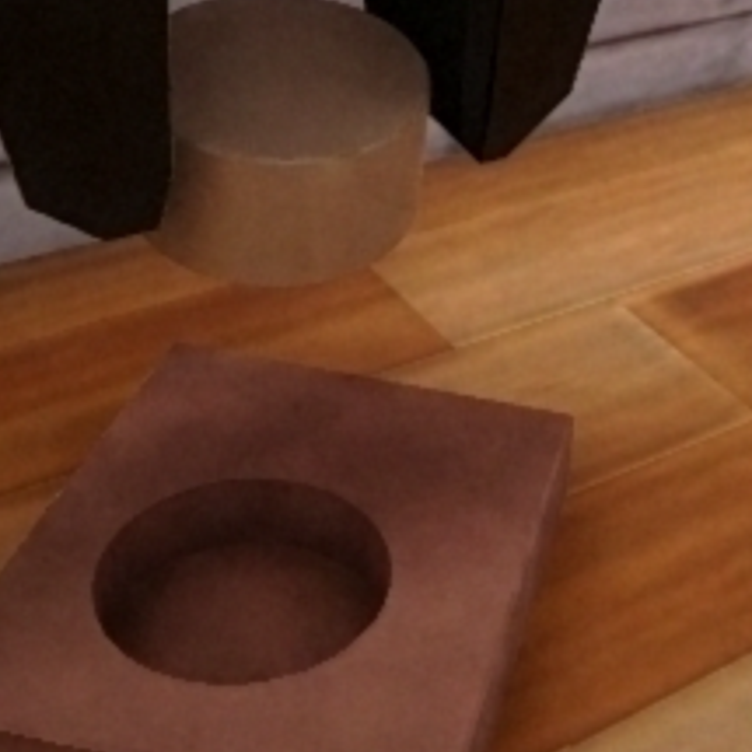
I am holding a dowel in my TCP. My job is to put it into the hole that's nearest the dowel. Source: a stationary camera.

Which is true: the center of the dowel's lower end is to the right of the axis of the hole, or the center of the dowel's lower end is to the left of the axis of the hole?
right
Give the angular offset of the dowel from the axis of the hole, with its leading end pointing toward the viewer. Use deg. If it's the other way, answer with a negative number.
-10
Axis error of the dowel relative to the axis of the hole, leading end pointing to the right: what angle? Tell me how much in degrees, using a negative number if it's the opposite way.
-2
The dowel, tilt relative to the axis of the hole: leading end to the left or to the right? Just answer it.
left
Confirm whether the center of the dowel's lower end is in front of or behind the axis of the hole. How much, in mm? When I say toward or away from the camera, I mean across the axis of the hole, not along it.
behind, 15.9 mm
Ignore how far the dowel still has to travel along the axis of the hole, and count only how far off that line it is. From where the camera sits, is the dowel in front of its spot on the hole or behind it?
behind
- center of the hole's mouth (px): [245, 572]
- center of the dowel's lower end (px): [275, 194]
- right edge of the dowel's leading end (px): [417, 196]
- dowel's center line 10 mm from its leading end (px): [279, 109]
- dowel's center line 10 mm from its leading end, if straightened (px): [275, 99]
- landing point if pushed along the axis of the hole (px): [274, 463]
